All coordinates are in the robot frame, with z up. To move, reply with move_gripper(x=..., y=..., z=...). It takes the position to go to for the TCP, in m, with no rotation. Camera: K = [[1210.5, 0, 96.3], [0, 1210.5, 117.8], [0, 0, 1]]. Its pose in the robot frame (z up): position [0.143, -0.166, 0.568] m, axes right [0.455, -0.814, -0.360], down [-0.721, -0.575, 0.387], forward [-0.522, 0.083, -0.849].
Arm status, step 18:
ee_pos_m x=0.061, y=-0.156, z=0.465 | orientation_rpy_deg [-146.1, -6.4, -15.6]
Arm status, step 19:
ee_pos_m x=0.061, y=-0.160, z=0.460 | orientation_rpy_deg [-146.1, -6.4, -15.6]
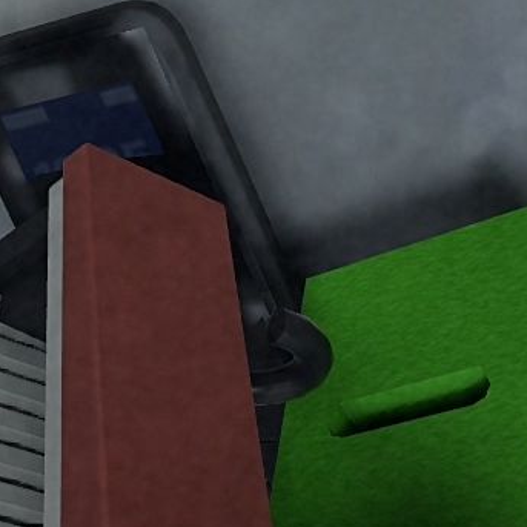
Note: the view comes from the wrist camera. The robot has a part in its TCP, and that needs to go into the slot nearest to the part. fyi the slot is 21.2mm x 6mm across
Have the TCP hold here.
move_gripper(x=0.061, y=-0.160, z=0.460)

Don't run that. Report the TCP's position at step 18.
x=0.061, y=-0.156, z=0.465

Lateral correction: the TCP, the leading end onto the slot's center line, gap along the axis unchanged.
move_gripper(x=0.069, y=-0.164, z=0.459)
